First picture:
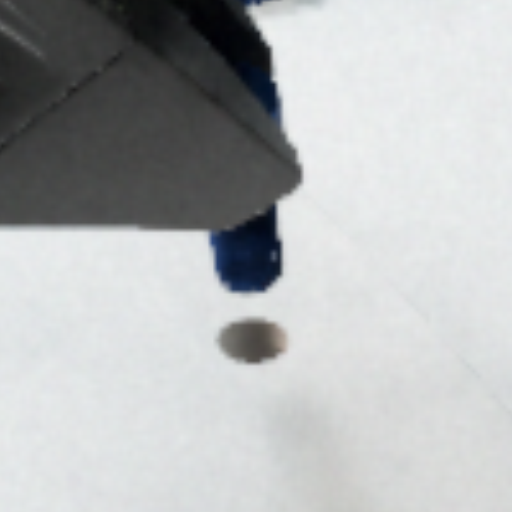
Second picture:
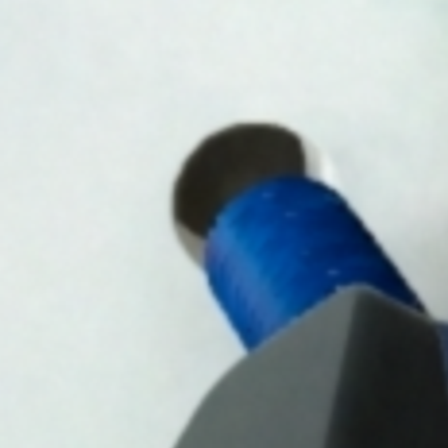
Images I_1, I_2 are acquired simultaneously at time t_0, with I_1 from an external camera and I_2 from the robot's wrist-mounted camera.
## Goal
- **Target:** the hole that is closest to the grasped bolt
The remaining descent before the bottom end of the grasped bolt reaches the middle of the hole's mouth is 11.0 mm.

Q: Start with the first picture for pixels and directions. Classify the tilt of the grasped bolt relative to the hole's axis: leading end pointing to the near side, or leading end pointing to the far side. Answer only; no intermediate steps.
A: Far side
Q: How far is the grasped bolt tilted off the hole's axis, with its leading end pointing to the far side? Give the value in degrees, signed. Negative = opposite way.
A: 18
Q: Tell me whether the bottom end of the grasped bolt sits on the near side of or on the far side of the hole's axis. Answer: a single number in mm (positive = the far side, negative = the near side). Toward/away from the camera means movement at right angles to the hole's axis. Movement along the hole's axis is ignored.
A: -0.2
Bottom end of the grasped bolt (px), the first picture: (250, 268)
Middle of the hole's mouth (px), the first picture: (253, 339)
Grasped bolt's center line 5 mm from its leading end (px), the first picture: (245, 242)
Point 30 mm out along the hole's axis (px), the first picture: (251, 126)
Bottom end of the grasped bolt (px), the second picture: (277, 245)
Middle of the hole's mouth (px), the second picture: (256, 205)
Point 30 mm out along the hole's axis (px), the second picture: (329, 309)
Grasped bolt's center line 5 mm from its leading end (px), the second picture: (306, 289)
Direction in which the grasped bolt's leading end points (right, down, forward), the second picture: [-0.27, -0.44, 0.86]
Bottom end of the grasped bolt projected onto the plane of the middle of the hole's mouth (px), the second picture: (255, 212)
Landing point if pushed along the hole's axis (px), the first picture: (250, 340)
